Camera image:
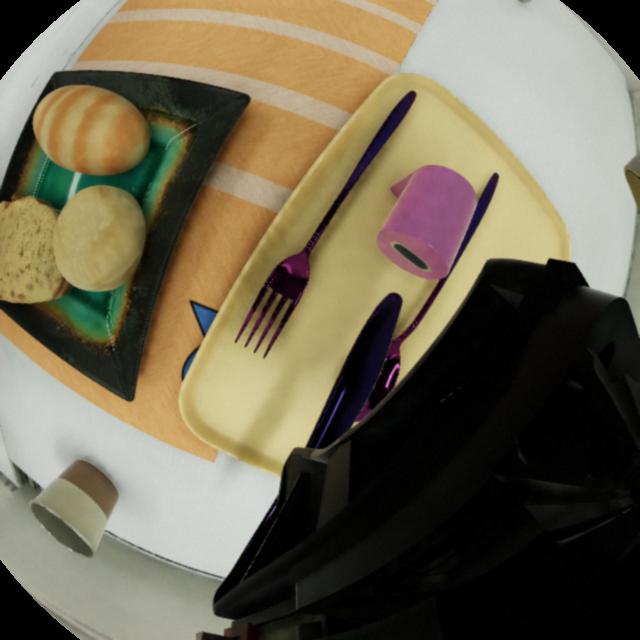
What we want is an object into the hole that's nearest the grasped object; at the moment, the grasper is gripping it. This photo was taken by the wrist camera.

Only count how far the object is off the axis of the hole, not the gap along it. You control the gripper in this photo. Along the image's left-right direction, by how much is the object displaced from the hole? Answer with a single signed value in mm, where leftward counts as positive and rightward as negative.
-2.3 mm
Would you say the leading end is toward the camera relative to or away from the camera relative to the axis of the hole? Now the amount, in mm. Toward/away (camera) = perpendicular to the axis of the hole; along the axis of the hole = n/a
away, 6.8 mm
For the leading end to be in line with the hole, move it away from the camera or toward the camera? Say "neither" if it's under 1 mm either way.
toward
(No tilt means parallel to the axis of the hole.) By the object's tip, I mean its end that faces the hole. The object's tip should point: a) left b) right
b
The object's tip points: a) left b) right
a
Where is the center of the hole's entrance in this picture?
x=411, y=257
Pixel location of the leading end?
x=397, y=293
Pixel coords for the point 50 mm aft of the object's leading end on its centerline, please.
x=350, y=392
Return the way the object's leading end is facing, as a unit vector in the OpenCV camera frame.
[0.44, -0.89, 0.07]
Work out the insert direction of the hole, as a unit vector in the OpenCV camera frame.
[0.51, -0.85, 0.08]
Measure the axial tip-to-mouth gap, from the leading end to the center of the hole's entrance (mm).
16.5 mm
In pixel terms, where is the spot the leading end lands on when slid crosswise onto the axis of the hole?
x=395, y=286
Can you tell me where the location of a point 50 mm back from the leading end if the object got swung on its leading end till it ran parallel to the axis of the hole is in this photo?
x=342, y=388
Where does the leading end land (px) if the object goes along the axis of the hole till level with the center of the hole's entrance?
x=412, y=264
